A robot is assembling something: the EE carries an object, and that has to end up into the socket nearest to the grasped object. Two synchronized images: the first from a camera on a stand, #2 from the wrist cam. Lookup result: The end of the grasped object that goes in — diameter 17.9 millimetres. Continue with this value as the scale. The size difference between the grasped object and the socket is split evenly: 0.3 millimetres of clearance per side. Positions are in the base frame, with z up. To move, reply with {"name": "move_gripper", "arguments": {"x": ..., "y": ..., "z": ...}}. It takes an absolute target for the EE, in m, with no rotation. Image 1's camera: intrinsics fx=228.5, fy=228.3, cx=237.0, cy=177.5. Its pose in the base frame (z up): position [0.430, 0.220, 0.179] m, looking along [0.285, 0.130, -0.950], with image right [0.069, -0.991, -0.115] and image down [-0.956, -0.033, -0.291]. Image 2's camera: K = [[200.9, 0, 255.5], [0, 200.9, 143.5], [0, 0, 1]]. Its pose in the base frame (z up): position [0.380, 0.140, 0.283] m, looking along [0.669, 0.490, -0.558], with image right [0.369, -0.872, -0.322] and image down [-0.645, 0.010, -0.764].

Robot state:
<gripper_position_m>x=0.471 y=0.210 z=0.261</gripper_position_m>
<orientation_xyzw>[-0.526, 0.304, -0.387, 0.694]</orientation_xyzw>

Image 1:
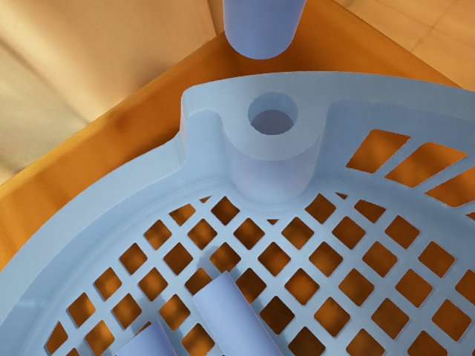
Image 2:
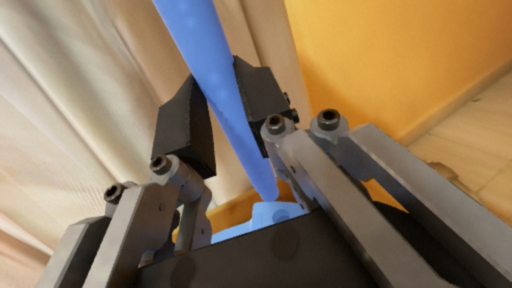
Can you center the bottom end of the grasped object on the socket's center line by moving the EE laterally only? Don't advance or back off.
{"name": "move_gripper", "arguments": {"x": 0.466, "y": 0.206, "z": 0.261}}

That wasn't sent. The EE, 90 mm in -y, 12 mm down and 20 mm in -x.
{"name": "move_gripper", "arguments": {"x": 0.451, "y": 0.120, "z": 0.249}}

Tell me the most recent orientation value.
[-0.526, 0.304, -0.387, 0.694]
